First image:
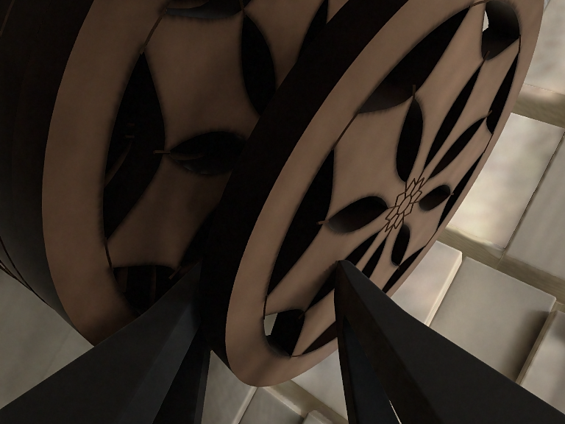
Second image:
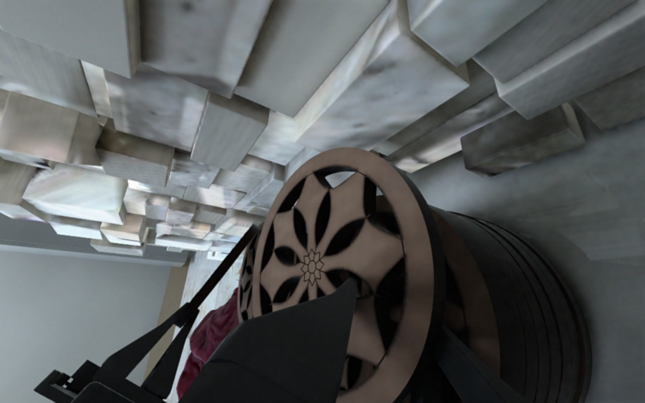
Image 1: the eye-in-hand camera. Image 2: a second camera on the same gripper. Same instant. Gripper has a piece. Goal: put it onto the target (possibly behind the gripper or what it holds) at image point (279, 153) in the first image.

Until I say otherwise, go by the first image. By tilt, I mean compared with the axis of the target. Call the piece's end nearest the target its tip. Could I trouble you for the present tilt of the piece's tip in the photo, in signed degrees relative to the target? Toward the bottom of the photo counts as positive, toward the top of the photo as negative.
-8°
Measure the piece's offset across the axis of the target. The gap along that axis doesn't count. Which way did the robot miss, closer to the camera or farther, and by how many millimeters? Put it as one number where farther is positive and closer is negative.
+23.4 mm
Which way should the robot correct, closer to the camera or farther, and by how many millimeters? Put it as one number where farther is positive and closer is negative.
-23.4 mm
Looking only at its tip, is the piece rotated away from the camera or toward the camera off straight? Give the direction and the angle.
Away from the camera, 5°
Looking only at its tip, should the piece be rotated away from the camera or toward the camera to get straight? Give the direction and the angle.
Toward the camera, 5°
